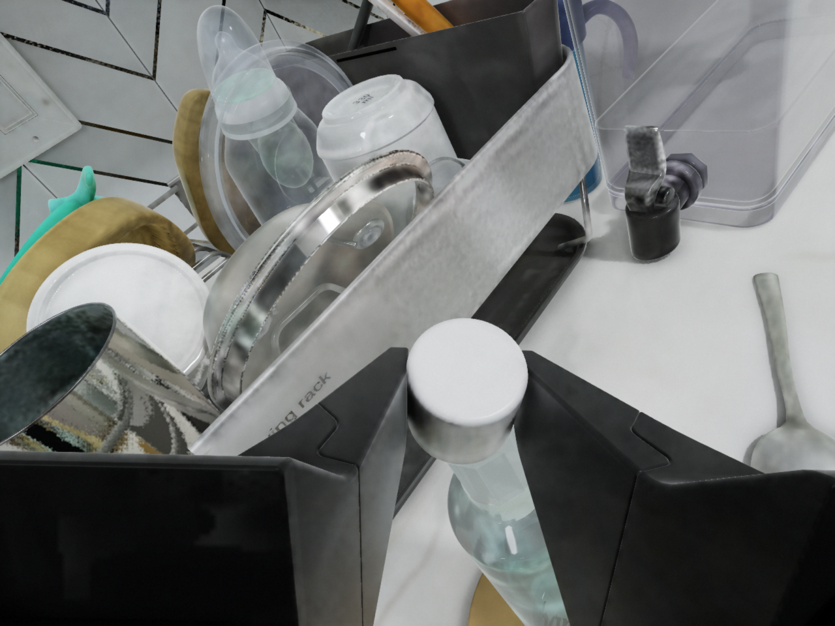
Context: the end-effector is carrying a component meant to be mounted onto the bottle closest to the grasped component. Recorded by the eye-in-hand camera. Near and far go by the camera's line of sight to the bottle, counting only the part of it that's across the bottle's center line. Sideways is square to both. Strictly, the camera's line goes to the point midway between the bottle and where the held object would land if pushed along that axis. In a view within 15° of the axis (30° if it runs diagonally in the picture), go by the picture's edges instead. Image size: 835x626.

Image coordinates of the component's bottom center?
(459, 412)
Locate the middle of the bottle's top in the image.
(474, 433)
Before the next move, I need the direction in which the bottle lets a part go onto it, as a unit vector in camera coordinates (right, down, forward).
[0.39, 0.69, 0.61]
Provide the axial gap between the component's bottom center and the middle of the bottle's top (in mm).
8 mm
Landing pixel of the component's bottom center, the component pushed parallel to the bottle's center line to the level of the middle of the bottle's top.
(471, 432)
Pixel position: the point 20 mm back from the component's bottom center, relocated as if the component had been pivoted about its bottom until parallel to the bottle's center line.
(424, 354)
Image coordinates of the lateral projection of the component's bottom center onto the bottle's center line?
(462, 413)
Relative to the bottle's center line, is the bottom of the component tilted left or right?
Left
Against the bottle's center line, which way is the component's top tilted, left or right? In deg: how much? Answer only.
Right, 15°
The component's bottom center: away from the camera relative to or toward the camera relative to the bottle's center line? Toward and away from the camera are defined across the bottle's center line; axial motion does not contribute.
Away
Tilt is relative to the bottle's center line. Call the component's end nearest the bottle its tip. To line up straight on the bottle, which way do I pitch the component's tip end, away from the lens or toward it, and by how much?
Toward the lens, 22°
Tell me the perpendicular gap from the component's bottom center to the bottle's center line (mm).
1 mm
